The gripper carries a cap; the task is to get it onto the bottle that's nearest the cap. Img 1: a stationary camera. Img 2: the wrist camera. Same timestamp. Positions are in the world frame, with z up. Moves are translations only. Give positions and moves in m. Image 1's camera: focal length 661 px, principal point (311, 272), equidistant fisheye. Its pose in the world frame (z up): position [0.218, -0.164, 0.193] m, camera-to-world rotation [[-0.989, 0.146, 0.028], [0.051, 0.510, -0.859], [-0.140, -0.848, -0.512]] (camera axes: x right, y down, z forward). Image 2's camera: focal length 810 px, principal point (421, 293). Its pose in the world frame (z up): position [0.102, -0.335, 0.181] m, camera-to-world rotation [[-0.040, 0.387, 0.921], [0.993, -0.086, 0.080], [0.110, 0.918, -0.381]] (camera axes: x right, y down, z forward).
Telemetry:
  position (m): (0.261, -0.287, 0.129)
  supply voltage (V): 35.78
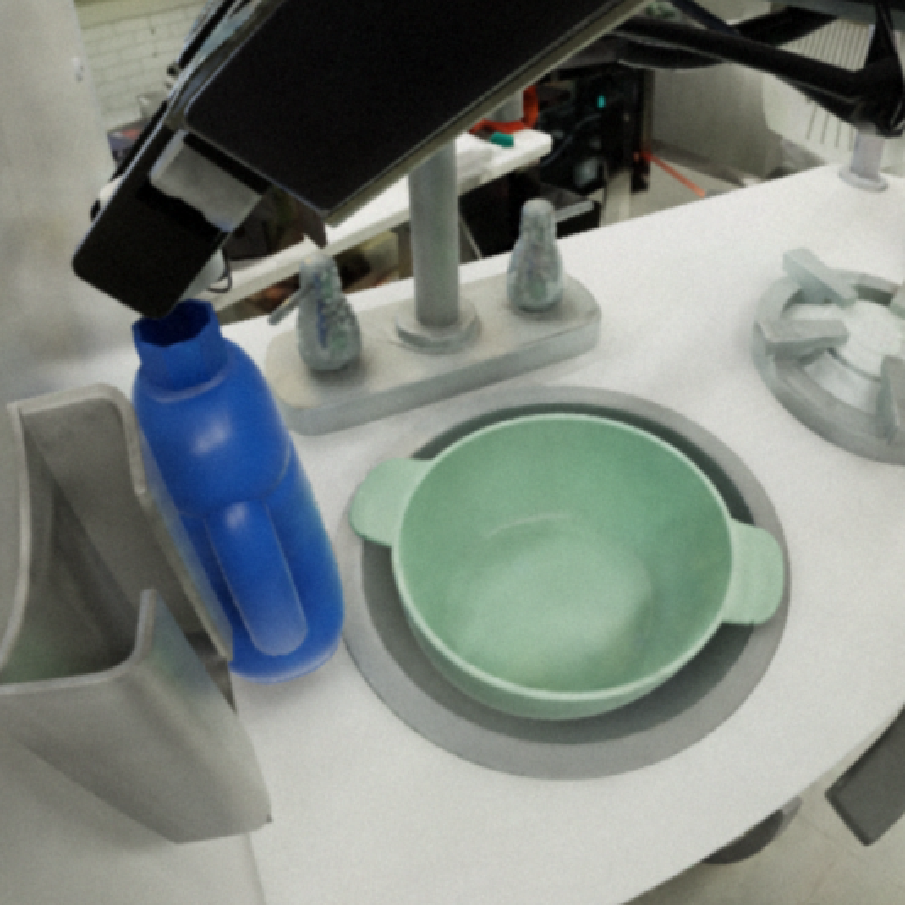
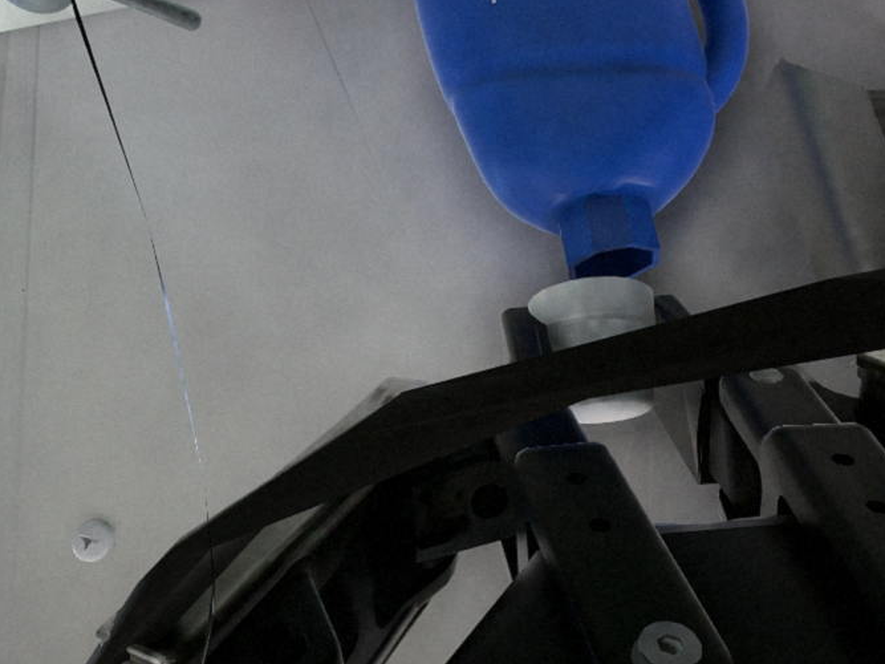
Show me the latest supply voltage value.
35.78 V
